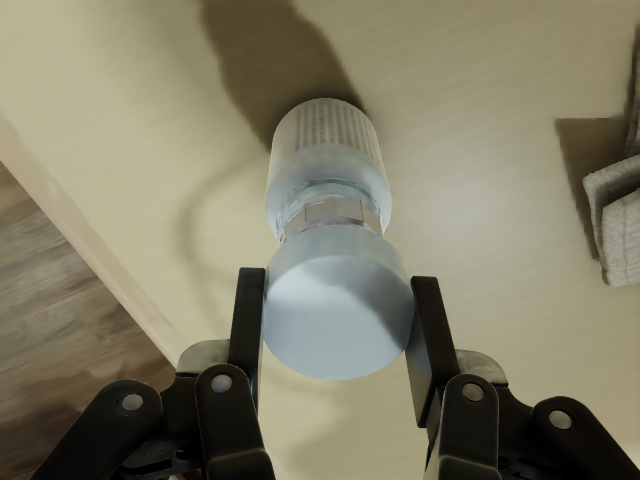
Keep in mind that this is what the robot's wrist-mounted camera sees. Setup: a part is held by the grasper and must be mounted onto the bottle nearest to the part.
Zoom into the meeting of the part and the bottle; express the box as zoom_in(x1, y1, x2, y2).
zoom_in(180, 110, 450, 380)
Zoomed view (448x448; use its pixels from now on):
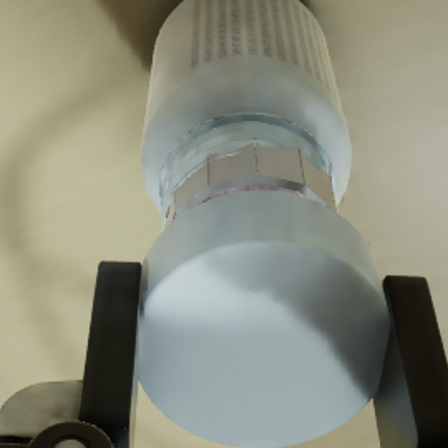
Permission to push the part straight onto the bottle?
Not yet. Tilt the part's tail end 3° away from the camera, pivoting on its leading end. Shift the part 8.9 mm away from the camera. Then slide it straight on.
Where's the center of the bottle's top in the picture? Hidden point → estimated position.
(254, 252)
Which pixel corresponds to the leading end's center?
(258, 295)
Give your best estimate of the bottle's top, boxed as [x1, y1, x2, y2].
[163, 173, 346, 323]
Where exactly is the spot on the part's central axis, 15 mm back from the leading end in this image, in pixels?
(262, 346)
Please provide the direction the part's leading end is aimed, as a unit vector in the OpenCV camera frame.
[-0.02, -0.50, 0.86]
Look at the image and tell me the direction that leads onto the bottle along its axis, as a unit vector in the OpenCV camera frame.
[-0.02, -0.55, 0.83]
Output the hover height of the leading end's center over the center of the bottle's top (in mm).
26.0 mm
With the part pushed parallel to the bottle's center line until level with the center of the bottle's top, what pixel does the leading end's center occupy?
(253, 217)
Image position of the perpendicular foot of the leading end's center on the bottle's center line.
(260, 333)
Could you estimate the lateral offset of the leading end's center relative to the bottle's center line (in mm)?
8.9 mm
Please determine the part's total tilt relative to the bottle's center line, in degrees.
3°
